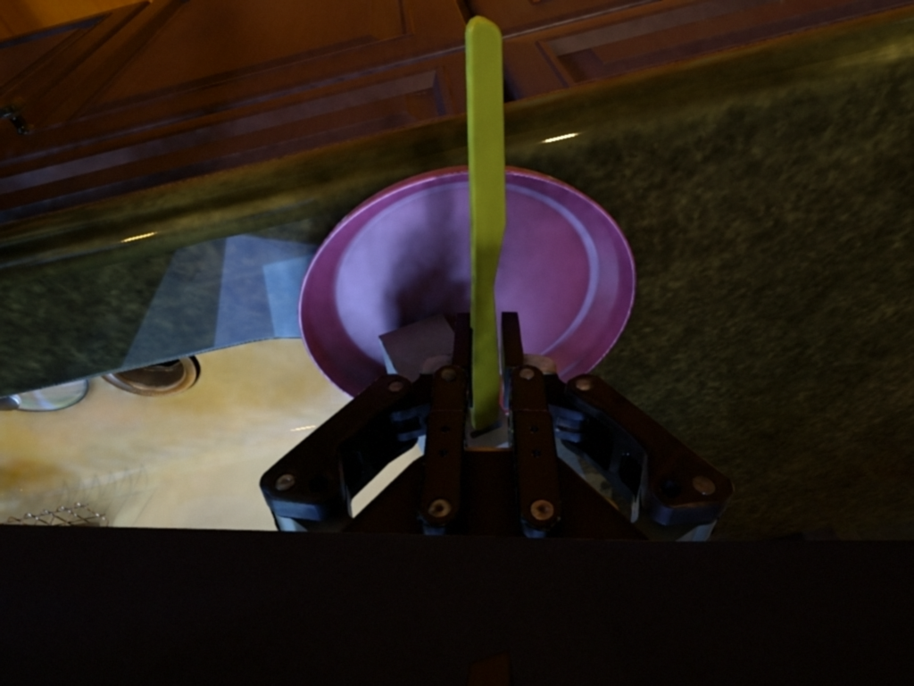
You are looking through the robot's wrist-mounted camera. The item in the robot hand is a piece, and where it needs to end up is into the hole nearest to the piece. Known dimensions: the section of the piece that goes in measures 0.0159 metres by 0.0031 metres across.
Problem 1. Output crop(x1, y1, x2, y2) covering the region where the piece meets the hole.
crop(440, 320, 570, 450)
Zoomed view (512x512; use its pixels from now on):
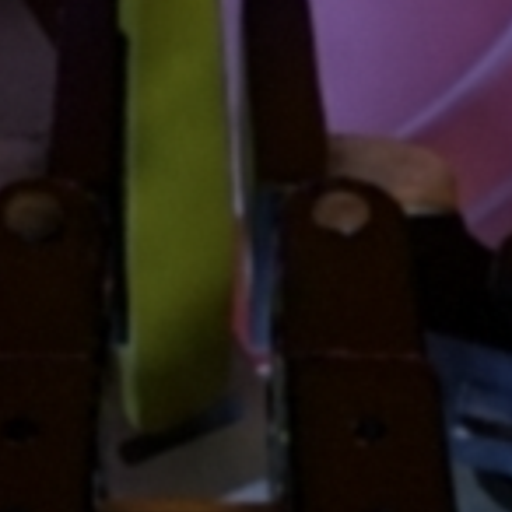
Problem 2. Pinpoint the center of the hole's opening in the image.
(181, 431)
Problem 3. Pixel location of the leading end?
(179, 416)
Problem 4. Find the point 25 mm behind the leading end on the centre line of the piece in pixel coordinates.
(177, 272)
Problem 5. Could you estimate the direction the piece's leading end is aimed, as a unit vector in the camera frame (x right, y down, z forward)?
[0.05, 0.76, 0.64]
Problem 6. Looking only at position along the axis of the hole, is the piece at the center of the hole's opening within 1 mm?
yes
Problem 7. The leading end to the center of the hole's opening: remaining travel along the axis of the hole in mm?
0.8 mm
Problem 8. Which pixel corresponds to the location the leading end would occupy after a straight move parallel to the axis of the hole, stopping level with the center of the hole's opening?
(179, 419)
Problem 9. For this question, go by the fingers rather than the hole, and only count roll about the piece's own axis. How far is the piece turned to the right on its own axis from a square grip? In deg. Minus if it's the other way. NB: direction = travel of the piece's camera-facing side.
34
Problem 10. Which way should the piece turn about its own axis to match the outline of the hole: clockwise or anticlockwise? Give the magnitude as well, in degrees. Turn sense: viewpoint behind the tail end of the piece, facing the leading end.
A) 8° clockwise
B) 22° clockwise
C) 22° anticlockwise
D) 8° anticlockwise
A
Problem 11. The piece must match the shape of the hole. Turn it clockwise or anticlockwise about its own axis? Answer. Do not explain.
clockwise
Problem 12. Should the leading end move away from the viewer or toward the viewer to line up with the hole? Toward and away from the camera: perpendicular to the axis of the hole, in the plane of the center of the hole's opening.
toward
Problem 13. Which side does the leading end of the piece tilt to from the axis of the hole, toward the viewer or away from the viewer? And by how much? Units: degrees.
7° toward
